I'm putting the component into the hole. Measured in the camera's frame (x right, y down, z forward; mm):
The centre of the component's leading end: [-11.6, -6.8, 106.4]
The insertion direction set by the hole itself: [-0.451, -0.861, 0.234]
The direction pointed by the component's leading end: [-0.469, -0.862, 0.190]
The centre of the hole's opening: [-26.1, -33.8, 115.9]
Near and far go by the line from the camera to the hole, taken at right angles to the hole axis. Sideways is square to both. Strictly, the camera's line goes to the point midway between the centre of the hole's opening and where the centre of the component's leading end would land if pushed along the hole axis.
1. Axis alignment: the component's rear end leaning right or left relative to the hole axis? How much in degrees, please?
1.1° right
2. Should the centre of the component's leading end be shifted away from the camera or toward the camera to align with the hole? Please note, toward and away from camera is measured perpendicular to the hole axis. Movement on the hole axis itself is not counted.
Away
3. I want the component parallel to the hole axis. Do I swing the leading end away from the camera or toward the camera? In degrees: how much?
2.5° away
